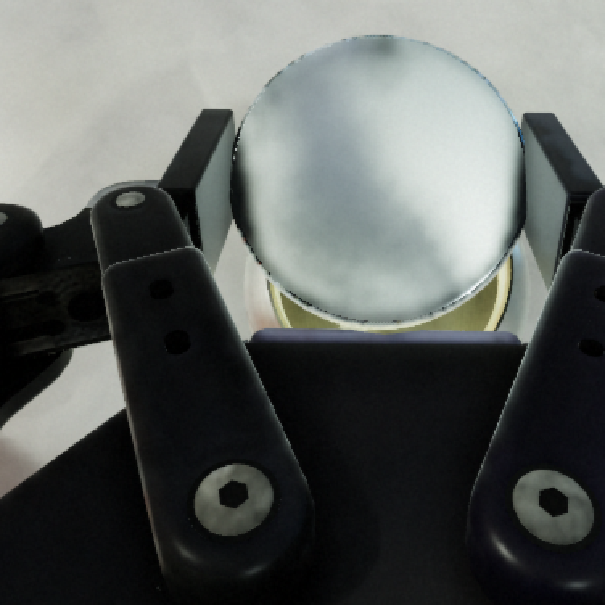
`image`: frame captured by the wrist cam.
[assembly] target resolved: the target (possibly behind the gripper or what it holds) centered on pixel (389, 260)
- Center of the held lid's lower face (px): [378, 185]
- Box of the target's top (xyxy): [265, 144, 513, 391]
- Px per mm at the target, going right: 4.2
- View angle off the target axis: 11.5 deg
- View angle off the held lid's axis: 13.6 deg

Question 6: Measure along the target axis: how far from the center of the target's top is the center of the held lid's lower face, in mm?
Hard to tell from nearly end-on: probably 9 to 25 mm. A side view would help.
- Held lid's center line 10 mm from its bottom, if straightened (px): [379, 171]
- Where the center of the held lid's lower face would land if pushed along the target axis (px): [378, 200]

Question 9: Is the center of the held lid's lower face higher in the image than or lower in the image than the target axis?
Higher

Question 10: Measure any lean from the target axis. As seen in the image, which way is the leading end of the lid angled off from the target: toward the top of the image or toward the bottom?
top

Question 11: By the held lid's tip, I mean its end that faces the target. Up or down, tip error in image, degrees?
Up 4.5°
